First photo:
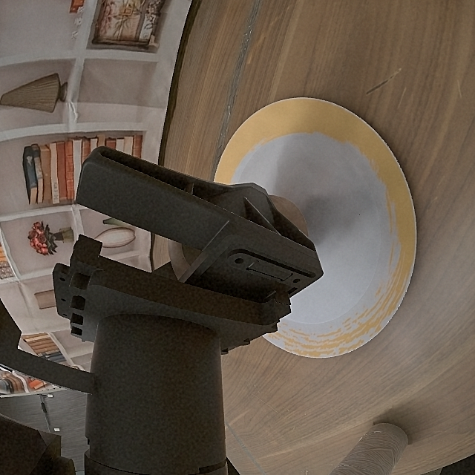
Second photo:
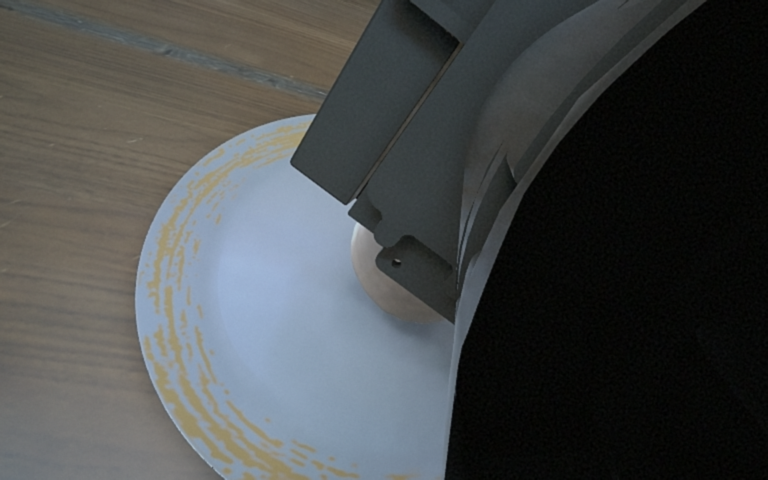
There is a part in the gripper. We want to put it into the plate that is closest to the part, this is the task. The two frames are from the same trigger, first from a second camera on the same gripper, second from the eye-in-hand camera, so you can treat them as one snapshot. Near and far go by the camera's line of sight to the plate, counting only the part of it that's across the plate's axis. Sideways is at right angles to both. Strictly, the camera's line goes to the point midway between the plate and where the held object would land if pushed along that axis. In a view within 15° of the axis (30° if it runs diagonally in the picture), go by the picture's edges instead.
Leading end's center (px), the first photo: (273, 236)
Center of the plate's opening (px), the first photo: (278, 233)
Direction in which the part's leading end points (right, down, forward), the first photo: [0.68, -0.07, 0.73]
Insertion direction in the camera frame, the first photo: [0.80, -0.13, 0.58]
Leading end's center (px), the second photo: (412, 258)
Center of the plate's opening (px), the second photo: (393, 259)
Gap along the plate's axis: 19.0 mm
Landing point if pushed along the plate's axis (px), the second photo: (402, 275)
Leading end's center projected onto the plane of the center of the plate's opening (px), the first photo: (287, 233)

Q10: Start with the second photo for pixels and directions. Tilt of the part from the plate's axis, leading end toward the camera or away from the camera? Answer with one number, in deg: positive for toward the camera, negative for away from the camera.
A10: -3

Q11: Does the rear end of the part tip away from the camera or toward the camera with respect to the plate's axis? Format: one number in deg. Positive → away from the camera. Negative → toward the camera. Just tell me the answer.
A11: -3

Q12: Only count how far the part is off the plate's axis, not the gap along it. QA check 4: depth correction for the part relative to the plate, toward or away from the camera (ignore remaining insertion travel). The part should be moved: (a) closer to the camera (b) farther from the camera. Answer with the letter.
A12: b

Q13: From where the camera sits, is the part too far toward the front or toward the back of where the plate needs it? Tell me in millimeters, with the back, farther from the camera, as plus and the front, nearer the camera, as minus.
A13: -7.4 mm

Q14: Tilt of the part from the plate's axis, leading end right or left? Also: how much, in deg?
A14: Left, 11 degrees

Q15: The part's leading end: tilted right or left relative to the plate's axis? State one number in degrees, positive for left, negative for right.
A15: 11

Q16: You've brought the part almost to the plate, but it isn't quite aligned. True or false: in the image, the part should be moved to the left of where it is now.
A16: True

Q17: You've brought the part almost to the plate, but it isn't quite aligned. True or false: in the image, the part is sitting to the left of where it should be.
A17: False
